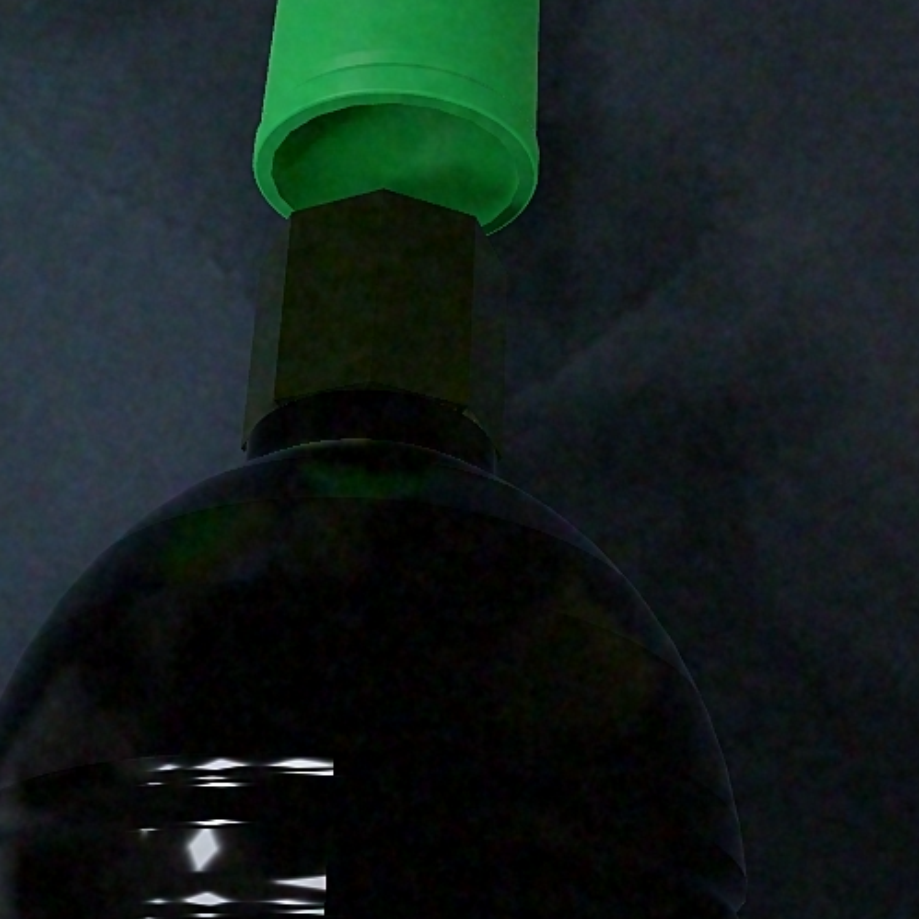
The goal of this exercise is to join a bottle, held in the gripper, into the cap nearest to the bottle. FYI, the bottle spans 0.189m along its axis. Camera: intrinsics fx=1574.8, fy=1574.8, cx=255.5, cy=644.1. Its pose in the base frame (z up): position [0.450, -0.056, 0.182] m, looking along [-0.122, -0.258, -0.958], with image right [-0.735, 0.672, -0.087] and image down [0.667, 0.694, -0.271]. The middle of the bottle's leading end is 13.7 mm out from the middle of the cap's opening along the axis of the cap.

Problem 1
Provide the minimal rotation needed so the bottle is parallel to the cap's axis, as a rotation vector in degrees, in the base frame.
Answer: [-5, 5, -1]

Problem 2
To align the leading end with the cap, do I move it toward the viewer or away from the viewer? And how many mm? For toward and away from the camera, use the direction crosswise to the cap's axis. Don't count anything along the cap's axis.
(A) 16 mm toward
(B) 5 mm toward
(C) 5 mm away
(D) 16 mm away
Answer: C

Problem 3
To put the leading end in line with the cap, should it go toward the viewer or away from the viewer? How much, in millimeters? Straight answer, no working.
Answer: 5 mm away

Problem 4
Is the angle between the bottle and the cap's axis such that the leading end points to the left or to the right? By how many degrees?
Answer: 1° left

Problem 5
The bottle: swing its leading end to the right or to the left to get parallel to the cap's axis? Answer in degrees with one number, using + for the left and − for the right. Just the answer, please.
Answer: -1

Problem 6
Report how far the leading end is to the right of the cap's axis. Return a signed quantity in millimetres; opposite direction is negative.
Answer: 0
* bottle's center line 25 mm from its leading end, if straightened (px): x=364, y=500

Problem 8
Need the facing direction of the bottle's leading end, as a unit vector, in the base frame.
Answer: [-0.72, -0.68, -0.14]
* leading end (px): x=382, y=270
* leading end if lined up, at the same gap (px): x=384, y=293
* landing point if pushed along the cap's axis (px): x=392, y=153
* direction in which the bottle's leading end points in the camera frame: [0.08, -0.91, 0.40]
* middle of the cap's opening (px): x=393, y=178
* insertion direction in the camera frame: [0.10, -0.96, 0.28]

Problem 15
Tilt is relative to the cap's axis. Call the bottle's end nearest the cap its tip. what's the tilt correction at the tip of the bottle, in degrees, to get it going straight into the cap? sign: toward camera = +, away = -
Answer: +7°
